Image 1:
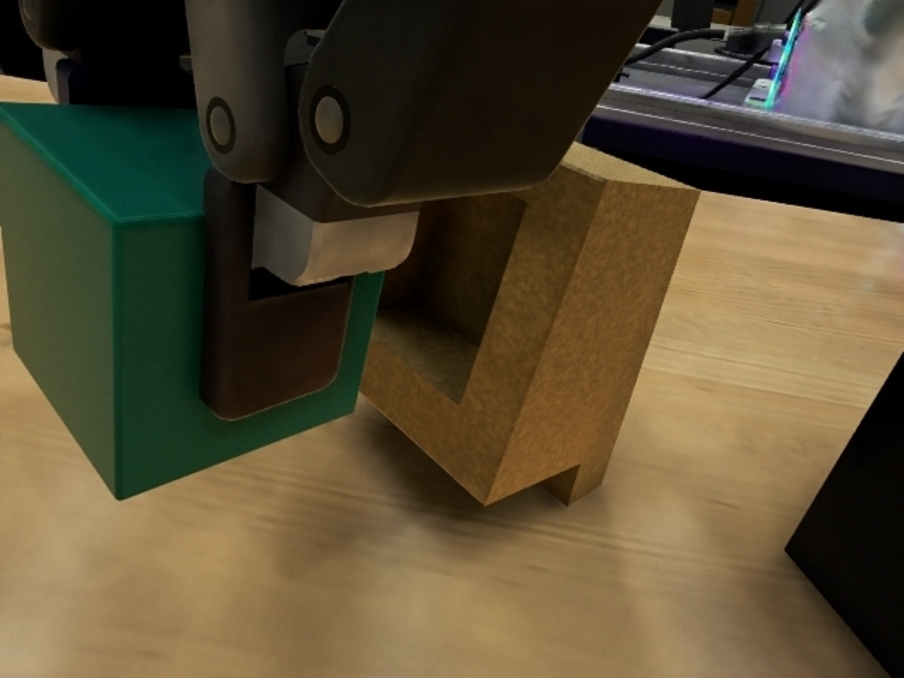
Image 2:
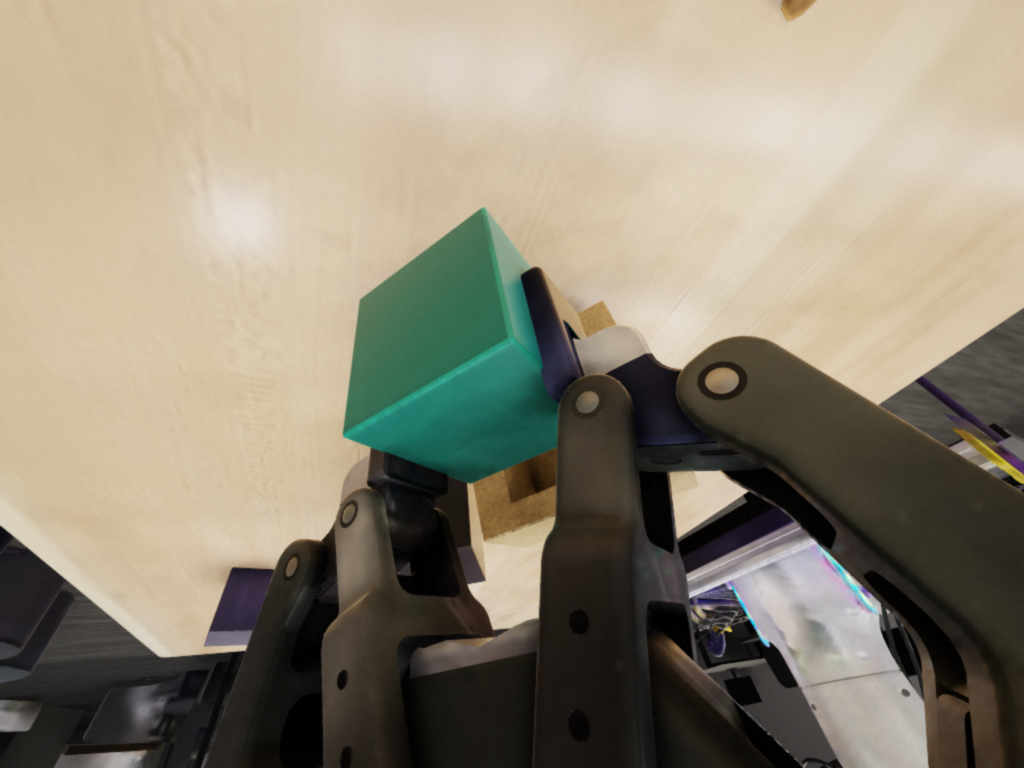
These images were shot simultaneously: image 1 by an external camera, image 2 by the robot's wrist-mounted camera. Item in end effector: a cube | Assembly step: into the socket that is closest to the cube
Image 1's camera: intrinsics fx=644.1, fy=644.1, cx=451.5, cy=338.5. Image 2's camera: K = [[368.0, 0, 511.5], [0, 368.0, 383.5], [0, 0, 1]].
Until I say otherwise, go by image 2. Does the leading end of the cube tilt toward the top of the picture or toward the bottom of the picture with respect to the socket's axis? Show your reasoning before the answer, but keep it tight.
Leading end at [519, 393]
30 mm back along its center line: [458, 345]
If it were straight, that would be at [465, 349]
The difference has a component of 6.0 px toward the top of the picture
At about 3.37 px/mm, that's 6.0 / 3.37 = 1.8 mm
Its back end leans asin(1.8 / 30) = 3° that way, so its leading end points toward the bottom of the picture
So: down

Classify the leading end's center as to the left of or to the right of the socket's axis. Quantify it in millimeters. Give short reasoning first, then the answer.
Leading end at [519, 393], socket at [549, 421]
Gap along the axis ≈ 29.4 mm
Pushed straight in, it lands at [553, 422]
Its miss has a component of 4.7 px to the right
Scale that way ≈ 2.49 px/mm
Offset = 4.7 / 2.49 = 1.9 mm
So: right, 1.9 mm

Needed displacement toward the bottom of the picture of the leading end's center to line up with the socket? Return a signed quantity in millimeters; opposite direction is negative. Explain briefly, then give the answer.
Leading end at [519, 393], socket at [549, 421]
Gap along the axis ≈ 29.4 mm
Pushed straight in, it lands at [553, 422]
Its miss has a component of 2.1 px toward the bottom of the picture
Scale that way ≈ 2.48 px/mm
Offset = 2.1 / 2.48 = 0.8 mm
So: -0.8

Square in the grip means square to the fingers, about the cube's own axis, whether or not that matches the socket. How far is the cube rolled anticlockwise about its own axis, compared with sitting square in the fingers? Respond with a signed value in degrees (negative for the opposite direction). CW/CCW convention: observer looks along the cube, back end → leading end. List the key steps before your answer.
Across its leading end, its midline runs from [464, 421] to [582, 362]
Square in the fingers, that would run from [464, 422] to [582, 361]
So it's rolled about 1° clockwise
So: -1

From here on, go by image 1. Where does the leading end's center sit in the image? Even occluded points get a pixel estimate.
[305, 261]

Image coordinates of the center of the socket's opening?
[419, 266]

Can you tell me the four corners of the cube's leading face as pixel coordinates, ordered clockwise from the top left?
[255, 108], [403, 197], [355, 415], [236, 306]

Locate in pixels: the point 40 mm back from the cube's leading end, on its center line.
[84, 295]

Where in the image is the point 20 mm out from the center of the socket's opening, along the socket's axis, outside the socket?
[347, 269]

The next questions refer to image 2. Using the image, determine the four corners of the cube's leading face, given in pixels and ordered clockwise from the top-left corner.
[459, 369], [564, 310], [606, 428], [470, 485]

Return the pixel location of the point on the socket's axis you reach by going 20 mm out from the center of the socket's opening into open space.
[526, 402]

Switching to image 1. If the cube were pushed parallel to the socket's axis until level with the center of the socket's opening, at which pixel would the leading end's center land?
[416, 257]

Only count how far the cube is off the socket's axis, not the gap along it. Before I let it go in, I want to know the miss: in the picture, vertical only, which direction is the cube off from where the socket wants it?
Up

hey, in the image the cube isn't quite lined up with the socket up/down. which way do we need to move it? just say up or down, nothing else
down
